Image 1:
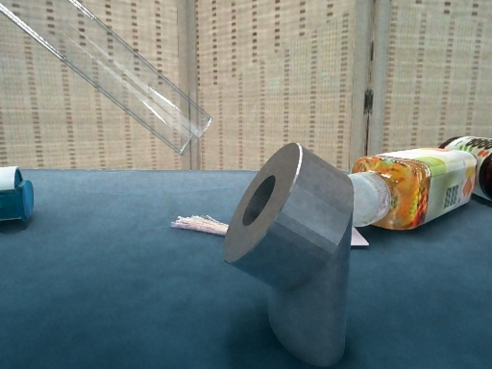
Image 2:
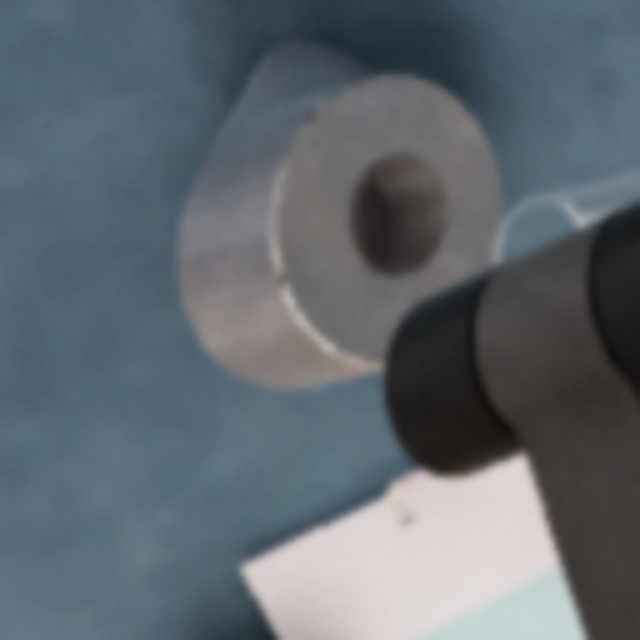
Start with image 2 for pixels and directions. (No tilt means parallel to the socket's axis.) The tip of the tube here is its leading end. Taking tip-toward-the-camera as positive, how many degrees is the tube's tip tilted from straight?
-10 degrees
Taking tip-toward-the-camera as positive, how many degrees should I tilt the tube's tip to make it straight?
10 degrees
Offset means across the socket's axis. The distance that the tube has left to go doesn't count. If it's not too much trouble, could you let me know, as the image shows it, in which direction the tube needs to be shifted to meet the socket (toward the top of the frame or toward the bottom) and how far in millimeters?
Toward the top of the frame, 13.6 mm
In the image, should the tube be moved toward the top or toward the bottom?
Top
